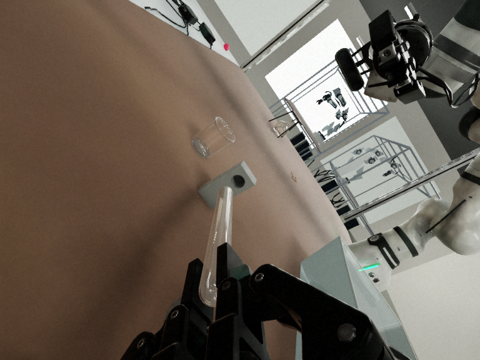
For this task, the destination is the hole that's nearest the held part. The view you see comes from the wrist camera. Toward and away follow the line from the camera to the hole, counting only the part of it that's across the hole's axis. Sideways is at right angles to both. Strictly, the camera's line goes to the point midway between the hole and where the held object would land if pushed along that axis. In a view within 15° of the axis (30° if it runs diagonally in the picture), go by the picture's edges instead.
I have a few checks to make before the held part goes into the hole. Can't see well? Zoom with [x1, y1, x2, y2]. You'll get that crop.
[170, 150, 270, 250]
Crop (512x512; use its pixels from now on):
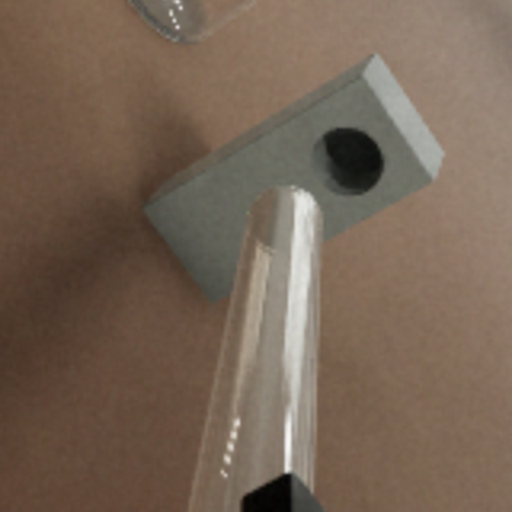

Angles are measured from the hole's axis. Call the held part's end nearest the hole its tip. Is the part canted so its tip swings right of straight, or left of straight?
Left

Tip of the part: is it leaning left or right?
Left.

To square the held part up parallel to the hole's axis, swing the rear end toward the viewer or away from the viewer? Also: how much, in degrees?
away, 10.0°

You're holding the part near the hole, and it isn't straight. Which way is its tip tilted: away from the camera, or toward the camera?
away

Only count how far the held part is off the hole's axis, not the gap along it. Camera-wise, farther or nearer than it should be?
Farther

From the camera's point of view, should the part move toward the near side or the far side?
Toward the near side.

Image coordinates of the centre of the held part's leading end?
[284, 220]

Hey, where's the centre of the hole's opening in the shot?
[347, 162]

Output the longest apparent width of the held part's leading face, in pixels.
75 px

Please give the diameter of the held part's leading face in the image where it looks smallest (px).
71 px

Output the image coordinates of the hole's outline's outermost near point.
[364, 132]

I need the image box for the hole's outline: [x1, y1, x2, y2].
[311, 127, 383, 196]

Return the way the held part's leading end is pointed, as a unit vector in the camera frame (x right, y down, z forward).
[-0.02, -0.28, 0.96]

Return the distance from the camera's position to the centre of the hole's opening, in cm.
33.4 cm

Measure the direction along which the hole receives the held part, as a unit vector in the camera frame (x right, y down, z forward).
[0.19, -0.35, 0.92]

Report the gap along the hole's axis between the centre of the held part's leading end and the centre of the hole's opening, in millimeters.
32.2 mm

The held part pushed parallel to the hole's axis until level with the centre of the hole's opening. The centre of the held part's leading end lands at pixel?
[313, 171]

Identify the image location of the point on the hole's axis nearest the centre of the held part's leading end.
[321, 210]
